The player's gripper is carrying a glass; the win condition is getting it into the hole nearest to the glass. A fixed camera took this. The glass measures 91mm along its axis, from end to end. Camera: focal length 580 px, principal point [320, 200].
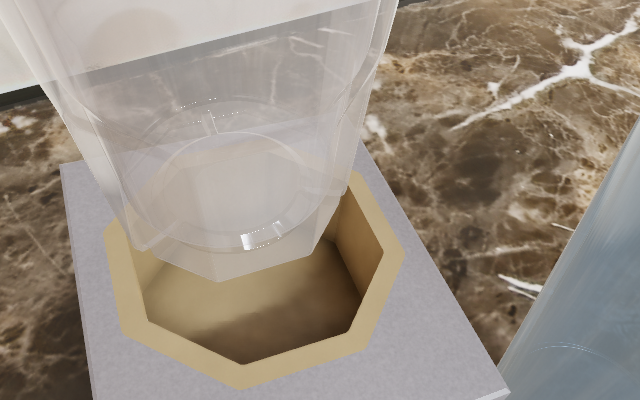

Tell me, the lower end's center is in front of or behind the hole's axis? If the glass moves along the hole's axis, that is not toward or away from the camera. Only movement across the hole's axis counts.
behind
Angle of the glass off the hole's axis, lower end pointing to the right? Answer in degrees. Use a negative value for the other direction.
3
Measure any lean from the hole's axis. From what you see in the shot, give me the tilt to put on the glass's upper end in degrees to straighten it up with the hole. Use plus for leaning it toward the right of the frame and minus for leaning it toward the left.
3°
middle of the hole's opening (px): [256, 242]
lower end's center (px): [233, 187]
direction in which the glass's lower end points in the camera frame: [-0.03, 0.64, 0.77]
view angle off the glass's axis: 41°
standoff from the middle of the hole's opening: 5.0 mm
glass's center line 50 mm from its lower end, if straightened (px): [228, 44]
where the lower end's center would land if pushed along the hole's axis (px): [233, 198]
